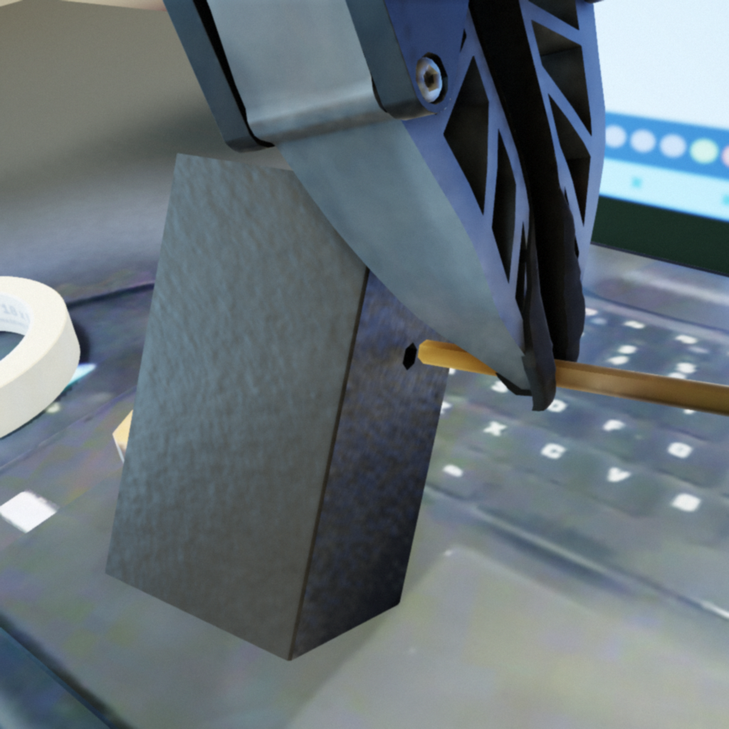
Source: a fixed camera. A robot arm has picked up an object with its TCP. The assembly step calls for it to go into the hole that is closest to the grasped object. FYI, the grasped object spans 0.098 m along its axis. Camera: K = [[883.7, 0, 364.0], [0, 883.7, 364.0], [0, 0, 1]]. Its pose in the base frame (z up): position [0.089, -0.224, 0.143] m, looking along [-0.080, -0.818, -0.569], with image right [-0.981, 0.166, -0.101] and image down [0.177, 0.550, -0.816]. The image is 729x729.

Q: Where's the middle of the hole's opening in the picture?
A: (410, 356)
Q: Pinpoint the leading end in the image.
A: (424, 351)
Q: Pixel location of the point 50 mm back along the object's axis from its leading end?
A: (670, 391)
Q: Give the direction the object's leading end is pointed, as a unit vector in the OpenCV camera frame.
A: [-0.76, -0.14, 0.64]
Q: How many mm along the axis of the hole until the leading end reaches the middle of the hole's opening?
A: 3.5 mm
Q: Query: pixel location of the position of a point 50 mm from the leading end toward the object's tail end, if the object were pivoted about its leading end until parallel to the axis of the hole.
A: (681, 415)
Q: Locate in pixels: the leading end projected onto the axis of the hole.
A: (425, 360)
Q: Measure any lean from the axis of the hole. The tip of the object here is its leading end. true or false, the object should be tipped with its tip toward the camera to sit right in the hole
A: true
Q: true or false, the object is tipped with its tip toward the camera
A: false
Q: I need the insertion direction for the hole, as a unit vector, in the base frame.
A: [0.75, -0.66, 0.00]
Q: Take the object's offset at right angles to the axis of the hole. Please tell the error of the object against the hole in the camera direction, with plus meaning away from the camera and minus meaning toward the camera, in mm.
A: -1.2 mm
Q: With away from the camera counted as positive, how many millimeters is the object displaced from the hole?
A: -1.2 mm
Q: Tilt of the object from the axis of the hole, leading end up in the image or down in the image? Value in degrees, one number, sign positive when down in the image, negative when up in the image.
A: +4
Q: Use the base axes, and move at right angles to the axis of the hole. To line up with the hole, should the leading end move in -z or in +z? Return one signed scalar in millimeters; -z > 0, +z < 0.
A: +2.0
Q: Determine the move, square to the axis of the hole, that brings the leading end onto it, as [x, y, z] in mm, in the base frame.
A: [0.1, 0.1, -2.0]
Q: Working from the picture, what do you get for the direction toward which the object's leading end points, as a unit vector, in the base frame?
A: [0.66, -0.73, -0.17]
